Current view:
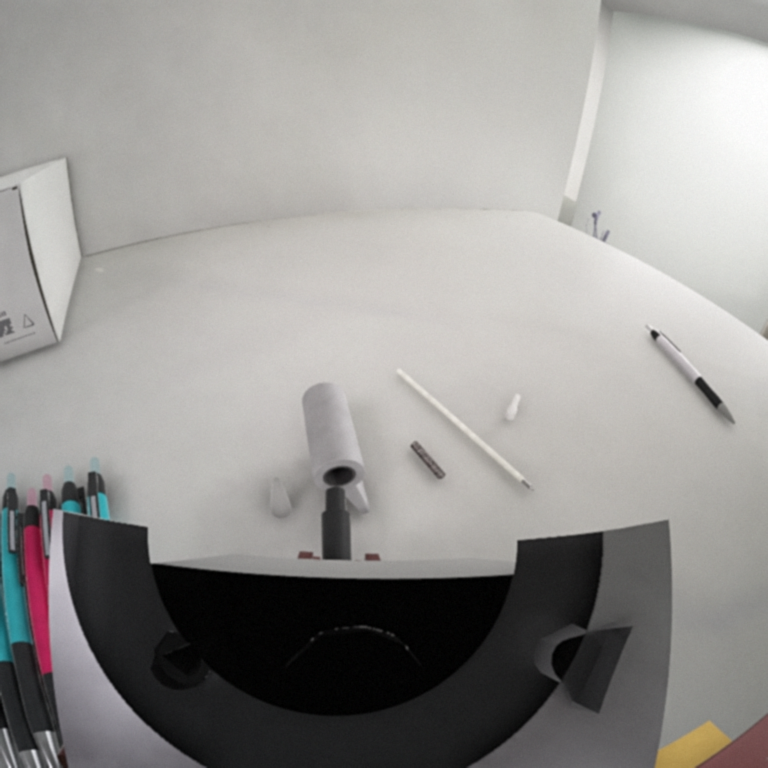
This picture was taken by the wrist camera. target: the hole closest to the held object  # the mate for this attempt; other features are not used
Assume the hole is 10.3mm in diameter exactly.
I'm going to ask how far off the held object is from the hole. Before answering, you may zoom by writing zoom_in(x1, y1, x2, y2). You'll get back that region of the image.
zoom_in(250, 400, 430, 580)
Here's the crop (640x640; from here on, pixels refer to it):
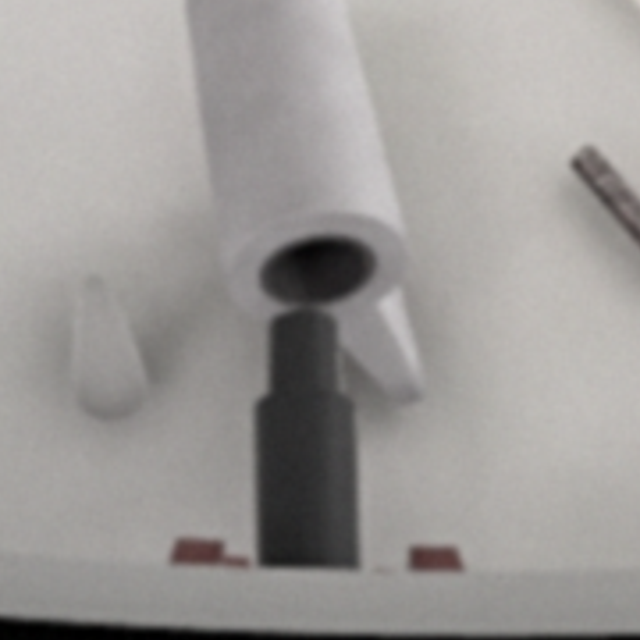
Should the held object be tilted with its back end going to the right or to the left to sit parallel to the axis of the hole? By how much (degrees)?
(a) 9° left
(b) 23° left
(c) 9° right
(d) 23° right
c
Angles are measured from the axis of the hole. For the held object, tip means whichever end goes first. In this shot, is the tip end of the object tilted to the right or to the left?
It's tilted to the right.
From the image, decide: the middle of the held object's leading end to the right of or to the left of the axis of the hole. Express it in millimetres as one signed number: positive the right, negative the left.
-2.6
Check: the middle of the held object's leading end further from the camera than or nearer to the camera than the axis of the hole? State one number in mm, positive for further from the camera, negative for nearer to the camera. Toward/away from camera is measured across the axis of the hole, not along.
-5.4
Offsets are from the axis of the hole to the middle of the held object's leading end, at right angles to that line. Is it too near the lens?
Yes
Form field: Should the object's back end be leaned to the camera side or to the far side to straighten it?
The back end should be leaned 4° to the camera side.
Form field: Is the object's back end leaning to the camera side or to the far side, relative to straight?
The back end leans 4° to the far side.
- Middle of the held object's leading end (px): [303, 328]
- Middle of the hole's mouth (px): [318, 271]
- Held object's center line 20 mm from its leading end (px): [307, 522]
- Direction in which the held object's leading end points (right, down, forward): [-0.08, -0.69, 0.72]
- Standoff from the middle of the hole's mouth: 10.3 mm
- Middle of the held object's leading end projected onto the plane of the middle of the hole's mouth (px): [286, 244]
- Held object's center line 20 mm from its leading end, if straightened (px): [342, 511]
